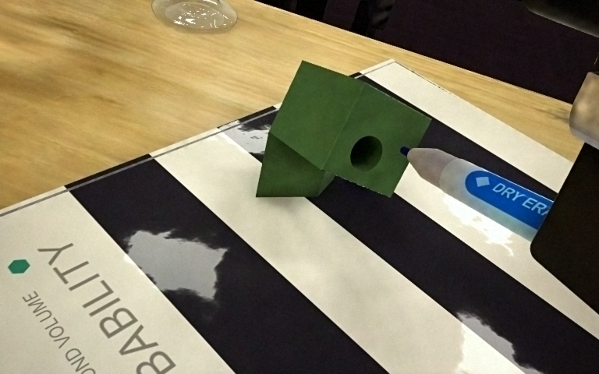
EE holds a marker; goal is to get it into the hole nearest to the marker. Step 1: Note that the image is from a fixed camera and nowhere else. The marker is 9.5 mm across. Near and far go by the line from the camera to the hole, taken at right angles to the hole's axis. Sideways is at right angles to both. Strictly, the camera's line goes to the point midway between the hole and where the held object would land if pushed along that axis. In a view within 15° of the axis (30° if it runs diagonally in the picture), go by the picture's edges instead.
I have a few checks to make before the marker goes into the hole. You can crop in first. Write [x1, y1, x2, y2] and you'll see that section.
[320, 20, 520, 220]
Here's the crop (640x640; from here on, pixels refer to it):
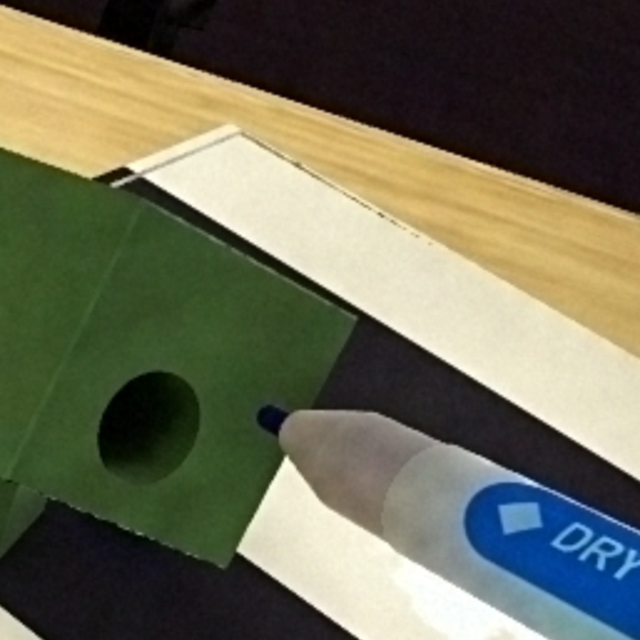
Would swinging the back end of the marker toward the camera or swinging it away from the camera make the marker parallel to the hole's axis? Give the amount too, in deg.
toward, 1°
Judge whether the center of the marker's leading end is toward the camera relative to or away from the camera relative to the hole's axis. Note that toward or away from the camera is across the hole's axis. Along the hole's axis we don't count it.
away
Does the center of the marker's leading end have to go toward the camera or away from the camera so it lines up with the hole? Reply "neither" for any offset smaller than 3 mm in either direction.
toward
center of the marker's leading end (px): (263, 414)
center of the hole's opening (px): (149, 428)
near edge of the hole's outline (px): (106, 406)
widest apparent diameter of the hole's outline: 120 px
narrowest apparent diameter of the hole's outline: 95 px
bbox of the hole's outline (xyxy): [97, 371, 200, 485]
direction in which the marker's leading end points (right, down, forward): [-0.42, -0.37, 0.83]
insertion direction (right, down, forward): [-0.41, -0.36, 0.84]
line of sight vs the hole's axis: 37°
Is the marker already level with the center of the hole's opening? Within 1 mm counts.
no
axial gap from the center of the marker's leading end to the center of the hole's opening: 5.3 mm
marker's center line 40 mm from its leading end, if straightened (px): (604, 587)
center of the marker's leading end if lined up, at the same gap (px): (181, 447)
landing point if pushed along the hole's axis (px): (229, 396)
